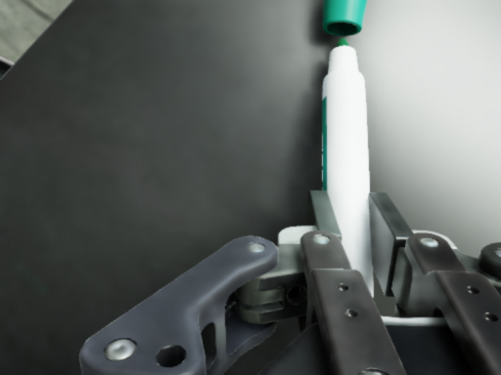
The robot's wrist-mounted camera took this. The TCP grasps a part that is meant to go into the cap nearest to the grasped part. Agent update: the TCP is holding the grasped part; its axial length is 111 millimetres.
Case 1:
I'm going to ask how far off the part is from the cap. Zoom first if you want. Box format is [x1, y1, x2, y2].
[250, 0, 390, 140]
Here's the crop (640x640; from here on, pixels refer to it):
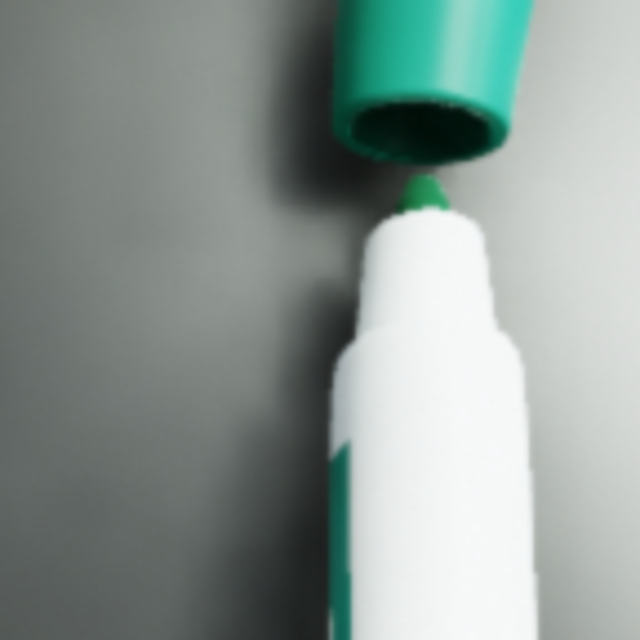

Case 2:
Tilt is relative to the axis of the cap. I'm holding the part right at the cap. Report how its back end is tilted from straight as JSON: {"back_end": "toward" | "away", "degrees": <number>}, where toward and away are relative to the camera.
{"back_end": "toward", "degrees": 17}

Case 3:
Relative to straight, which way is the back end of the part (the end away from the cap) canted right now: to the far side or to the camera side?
Camera side

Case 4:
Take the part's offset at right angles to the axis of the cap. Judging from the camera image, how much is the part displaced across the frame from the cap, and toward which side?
0.9 mm toward the right

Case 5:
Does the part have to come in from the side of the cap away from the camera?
Yes

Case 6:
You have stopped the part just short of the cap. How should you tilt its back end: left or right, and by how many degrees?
Left, 7°

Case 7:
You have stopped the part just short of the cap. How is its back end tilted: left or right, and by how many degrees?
Right, 7°
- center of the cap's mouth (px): [419, 132]
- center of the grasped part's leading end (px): [422, 183]
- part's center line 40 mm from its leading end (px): [430, 550]
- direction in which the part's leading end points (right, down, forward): [0.05, -0.94, 0.34]
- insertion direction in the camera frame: [0.14, -0.99, 0.05]
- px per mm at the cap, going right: 10.7
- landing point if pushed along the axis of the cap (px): [426, 155]
